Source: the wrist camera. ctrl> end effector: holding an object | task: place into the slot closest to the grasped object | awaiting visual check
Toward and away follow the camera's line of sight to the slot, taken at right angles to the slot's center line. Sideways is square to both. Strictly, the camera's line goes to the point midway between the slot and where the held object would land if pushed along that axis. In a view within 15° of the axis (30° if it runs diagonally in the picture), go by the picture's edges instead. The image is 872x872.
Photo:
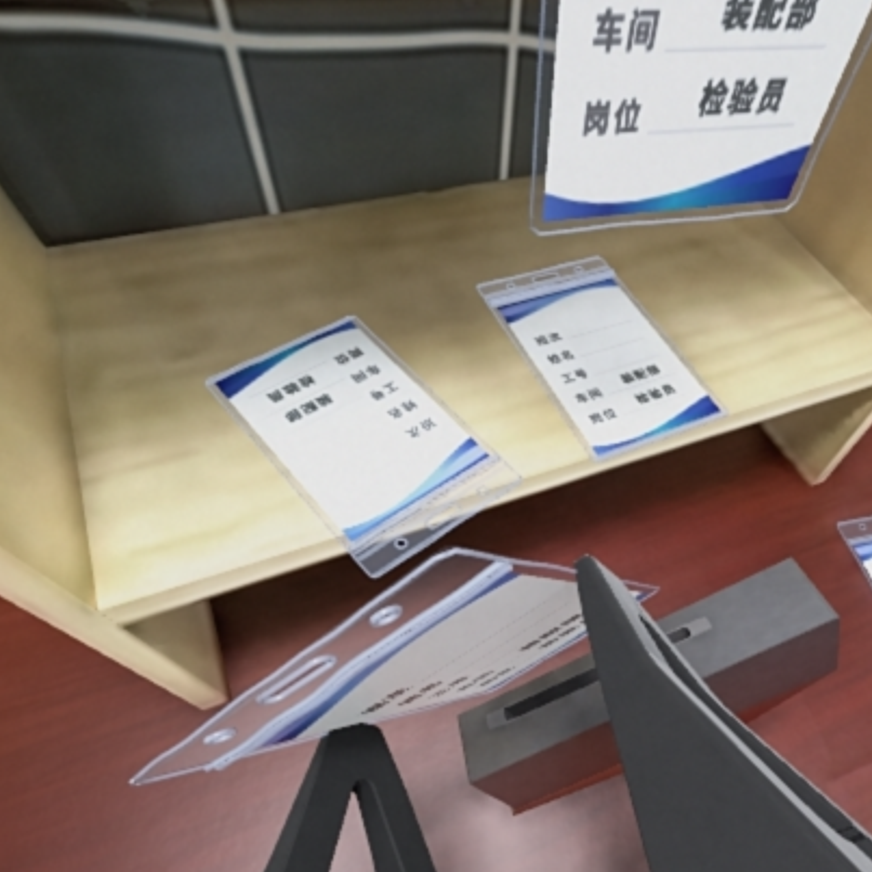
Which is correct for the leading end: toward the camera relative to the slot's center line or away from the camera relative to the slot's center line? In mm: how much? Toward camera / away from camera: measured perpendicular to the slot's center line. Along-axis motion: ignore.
Toward, 1 mm
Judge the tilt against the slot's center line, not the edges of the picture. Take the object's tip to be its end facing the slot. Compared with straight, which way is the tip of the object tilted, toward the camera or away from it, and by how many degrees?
Away from the camera, 24°
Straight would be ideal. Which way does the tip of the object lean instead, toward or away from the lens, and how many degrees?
Away from the lens, 24°
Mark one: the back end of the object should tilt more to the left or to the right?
right
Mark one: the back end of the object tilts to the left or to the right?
left
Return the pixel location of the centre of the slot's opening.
(594, 674)
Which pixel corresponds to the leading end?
(570, 643)
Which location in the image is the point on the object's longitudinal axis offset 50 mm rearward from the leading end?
(498, 653)
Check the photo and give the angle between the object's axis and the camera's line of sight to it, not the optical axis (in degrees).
21°
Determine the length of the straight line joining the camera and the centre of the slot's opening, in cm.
20.5 cm
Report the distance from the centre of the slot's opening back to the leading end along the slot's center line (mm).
26 mm
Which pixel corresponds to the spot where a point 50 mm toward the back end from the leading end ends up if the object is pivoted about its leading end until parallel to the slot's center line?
(504, 556)
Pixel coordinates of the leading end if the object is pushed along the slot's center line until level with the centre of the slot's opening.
(595, 676)
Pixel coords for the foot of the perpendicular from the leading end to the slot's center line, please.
(569, 642)
